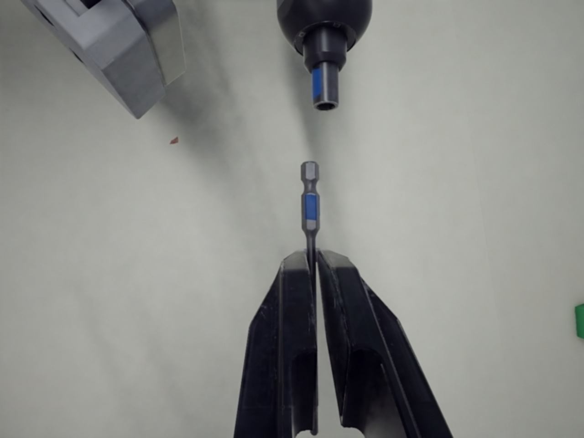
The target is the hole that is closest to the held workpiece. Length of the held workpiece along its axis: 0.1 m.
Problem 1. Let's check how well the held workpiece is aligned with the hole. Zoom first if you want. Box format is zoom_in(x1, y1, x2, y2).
zoom_in(220, 70, 430, 280)
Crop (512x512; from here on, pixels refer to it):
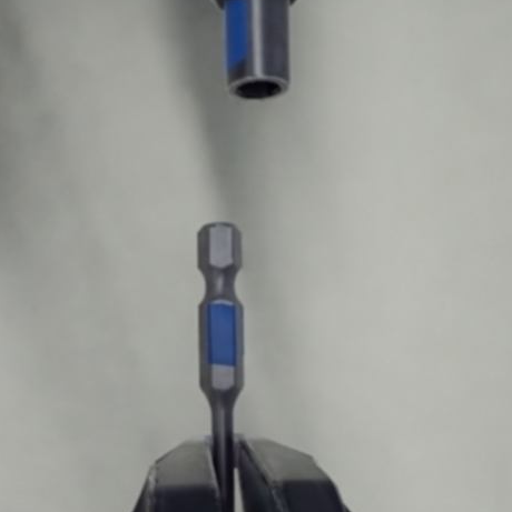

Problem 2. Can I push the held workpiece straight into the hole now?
Not yet. Swing the held workpiece's tail end 4° away from the camera, pivoting on its leading end. Shift the held workpiece 6.5 mm right and 1.7 mm away from the camera. Then guide it straight in.

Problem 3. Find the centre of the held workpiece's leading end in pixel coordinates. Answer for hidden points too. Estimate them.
[219, 225]

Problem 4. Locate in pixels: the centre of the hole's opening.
[258, 90]

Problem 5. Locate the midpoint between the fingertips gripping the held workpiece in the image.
[221, 447]

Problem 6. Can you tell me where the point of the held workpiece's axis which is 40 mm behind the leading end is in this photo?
[223, 480]

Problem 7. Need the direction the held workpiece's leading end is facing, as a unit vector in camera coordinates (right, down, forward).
[-0.01, -1.00, 0.06]

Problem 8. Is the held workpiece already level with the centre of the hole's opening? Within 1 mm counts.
no

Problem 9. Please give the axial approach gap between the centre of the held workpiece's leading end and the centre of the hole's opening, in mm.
21.7 mm

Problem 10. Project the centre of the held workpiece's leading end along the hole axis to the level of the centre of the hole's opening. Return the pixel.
[216, 88]

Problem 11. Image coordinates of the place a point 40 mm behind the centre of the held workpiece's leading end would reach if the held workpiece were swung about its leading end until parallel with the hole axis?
[223, 477]
